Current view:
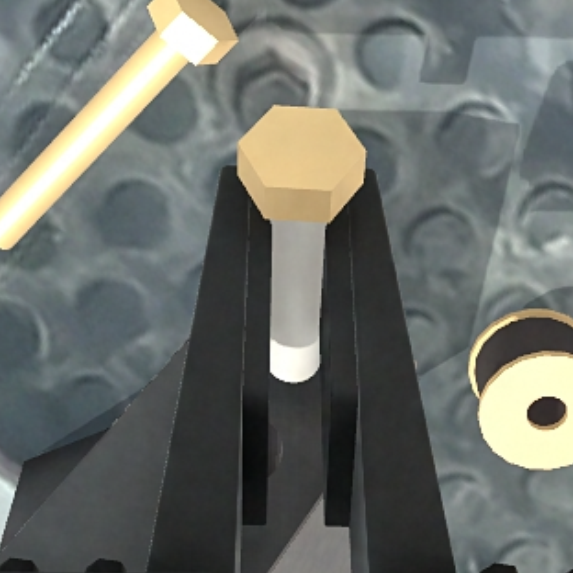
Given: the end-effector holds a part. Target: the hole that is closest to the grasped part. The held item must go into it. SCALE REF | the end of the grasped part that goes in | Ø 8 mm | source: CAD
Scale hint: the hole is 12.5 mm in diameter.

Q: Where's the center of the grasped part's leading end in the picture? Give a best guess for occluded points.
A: (293, 360)
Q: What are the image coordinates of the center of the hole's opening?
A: (239, 449)
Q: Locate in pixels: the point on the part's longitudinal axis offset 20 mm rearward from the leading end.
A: (296, 276)
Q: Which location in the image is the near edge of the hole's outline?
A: (237, 487)
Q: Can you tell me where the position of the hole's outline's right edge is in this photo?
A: (282, 449)
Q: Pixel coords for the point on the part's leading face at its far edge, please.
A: (293, 337)
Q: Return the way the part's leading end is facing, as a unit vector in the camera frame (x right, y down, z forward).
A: [-0.03, 0.73, 0.68]
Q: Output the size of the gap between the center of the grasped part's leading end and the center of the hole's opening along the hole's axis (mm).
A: 7.3
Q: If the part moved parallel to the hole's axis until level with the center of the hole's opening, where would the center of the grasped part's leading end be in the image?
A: (291, 391)
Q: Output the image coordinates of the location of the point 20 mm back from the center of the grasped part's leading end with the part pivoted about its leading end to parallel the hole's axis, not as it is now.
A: (297, 267)
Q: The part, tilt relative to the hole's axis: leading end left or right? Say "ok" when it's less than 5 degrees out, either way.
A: ok
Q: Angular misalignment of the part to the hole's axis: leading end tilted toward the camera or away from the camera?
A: away
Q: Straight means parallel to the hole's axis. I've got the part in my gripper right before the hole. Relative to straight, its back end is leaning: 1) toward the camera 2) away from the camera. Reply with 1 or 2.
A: 1
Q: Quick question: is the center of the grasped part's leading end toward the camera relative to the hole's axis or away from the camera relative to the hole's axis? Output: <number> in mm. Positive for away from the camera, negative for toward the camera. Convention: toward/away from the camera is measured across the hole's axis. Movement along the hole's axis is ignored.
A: 10.4
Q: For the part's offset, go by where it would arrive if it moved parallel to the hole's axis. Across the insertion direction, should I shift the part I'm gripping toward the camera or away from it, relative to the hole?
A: I should shift it toward the camera.
